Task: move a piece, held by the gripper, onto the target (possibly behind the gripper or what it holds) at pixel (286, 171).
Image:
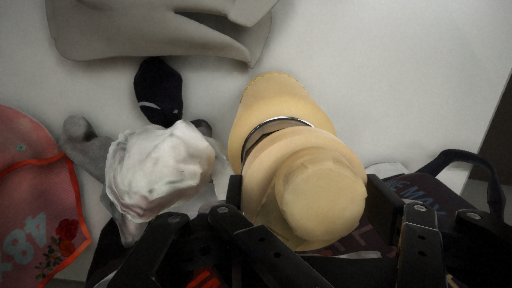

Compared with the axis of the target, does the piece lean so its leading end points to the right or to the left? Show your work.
Leading end at [298, 181]
30 mm back along its center line: [309, 206]
If it were straight, that would be at [304, 208]
The difference has a component of 4.5 px to the right
At about 1.99 px/mm, that's 4.5 / 1.99 = 2.3 mm
Its back end leans asin(2.3 / 30) = 4° that way, so its leading end points to the left
=> Left
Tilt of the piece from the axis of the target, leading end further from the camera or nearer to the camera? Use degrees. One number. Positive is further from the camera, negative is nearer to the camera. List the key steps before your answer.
If it were straight, the piece would be seen about 27° from end-on
It's seen about 27° from end-on
Its back end leans 27 - 27 = 0°
=> 0
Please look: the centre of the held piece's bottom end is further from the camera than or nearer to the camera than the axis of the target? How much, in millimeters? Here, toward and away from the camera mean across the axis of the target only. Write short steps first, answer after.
Leading end at [298, 181], target at [286, 171]
Gap along the axis ≈ 26.2 mm
Pushed straight on, it lands at [294, 164]
Its miss has a component of 5.2 px nearer to the camera
Scale that way ≈ 1.32 px/mm
Offset = 5.2 / 1.32 = 3.9 mm
=> 3.9 mm nearer
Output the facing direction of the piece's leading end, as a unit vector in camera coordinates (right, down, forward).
[-0.05, -0.29, 0.95]
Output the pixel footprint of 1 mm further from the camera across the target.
1.3
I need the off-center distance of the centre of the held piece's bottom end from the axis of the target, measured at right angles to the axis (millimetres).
7.2
